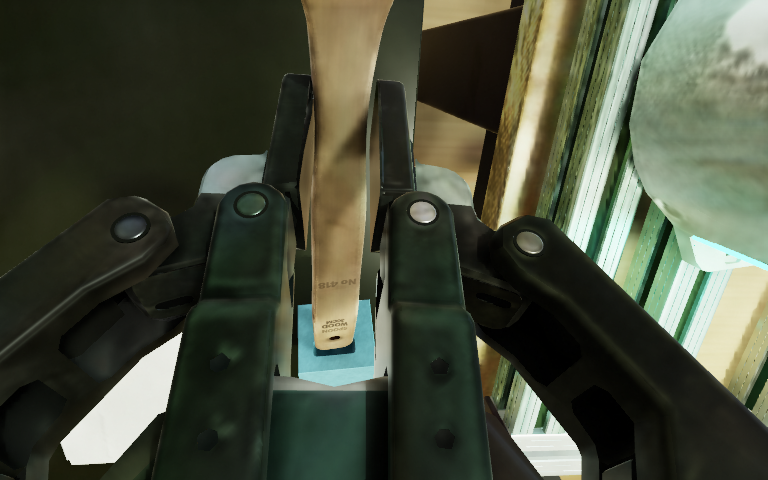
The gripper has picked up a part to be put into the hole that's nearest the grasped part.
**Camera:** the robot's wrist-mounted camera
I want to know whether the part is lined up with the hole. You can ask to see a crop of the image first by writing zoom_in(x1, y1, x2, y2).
zoom_in(280, 260, 400, 380)
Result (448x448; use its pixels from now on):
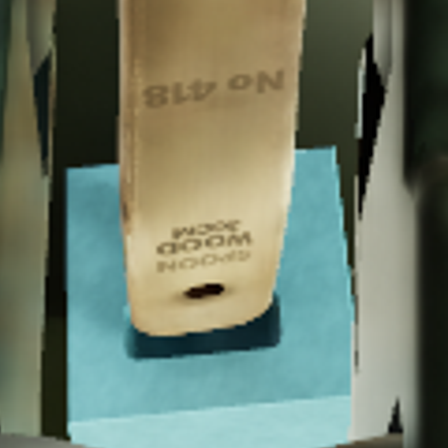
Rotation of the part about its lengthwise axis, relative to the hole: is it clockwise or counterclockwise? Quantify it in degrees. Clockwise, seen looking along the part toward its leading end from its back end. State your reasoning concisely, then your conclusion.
Across its leading end, its midline runs from [157, 317] to [240, 305]
Matched to the hole, that would run from [156, 314] to [240, 308]
So it's rolled about 4° counterclockwise
So: counterclockwise, 4°
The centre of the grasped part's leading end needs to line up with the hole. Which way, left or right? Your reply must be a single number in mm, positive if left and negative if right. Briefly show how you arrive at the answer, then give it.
Leading end at [198, 311], hole at [202, 324]
Gap along the axis ≈ 4.2 mm
Pushed straight in, it lands at [199, 322]
Its miss has a component of 2.6 px left
Scale that way ≈ 6.37 px/mm
Offset = 2.6 / 6.37 = 0.4 mm
So: -0.4
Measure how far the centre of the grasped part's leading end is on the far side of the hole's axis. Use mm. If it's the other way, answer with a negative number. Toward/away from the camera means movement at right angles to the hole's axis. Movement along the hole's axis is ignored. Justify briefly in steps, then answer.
Leading end at [198, 311], hole at [202, 324]
Gap along the axis ≈ 4.2 mm
Pushed straight in, it lands at [199, 322]
Its miss has a component of 1.7 px to the far side
Scale that way ≈ 5.88 px/mm
Offset = 1.7 / 5.88 = 0.3 mm
So: 0.3
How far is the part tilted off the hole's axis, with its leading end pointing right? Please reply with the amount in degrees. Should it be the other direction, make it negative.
-2
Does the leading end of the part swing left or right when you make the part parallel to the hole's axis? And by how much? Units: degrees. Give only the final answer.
right, 2°
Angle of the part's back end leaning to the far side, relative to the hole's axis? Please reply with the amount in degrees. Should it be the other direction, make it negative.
-8
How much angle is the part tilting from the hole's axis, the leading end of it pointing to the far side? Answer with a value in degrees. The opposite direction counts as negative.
8
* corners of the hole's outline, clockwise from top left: [123, 301], [278, 287], [283, 347], [124, 362]
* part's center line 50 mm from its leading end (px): [203, 194]
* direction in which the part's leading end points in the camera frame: [-0.11, 0.50, 0.86]
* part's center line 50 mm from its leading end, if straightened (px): [183, 149]
